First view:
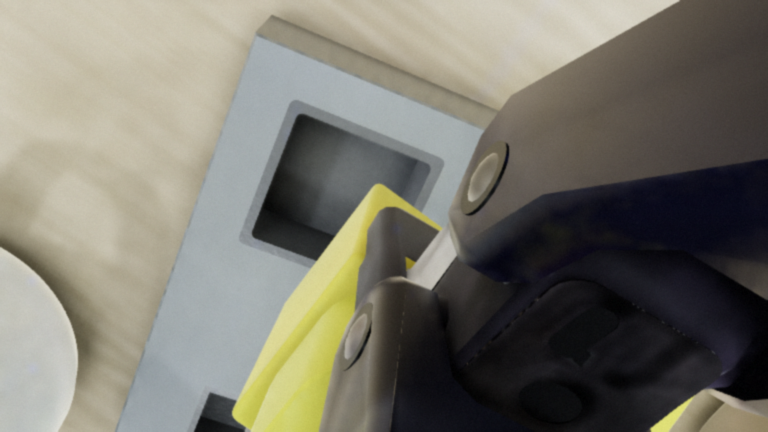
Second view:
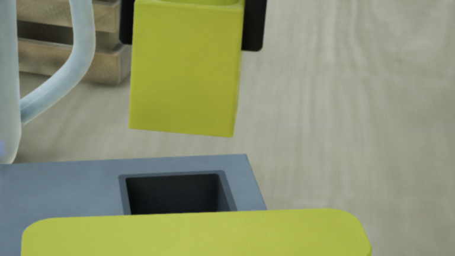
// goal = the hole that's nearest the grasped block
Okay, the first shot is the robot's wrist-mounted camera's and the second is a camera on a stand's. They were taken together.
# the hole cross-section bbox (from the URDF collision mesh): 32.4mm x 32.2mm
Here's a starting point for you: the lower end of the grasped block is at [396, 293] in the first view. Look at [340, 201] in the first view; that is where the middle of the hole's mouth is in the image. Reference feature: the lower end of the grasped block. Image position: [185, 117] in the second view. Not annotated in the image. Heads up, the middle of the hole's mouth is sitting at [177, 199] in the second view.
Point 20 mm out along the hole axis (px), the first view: [337, 236]
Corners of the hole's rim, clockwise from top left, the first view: [298, 111], [433, 165], [377, 283], [249, 236]
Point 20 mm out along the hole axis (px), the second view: [178, 145]
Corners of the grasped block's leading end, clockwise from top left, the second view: [141, 98], [237, 106], [232, 138], [127, 128]
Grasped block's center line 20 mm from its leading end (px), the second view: [189, 54]
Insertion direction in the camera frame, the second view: [-0.04, 0.90, 0.44]
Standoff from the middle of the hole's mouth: 36.1 mm
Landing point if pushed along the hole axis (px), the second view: [182, 218]
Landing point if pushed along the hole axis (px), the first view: [389, 220]
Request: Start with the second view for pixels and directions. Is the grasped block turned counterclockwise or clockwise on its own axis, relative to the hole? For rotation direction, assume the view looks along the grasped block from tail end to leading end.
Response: Clockwise
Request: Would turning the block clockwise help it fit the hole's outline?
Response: No.
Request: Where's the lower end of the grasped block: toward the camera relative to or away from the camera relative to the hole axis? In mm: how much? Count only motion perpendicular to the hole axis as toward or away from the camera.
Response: Toward, 12.1 mm
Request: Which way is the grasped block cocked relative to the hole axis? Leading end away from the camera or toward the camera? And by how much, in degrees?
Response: Toward, 8 degrees
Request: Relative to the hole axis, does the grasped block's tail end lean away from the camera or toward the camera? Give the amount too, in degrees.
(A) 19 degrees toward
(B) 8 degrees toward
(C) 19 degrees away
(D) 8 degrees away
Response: D
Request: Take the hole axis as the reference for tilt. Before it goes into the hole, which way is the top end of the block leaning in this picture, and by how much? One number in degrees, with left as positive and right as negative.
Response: -2°
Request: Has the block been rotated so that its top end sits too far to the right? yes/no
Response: yes
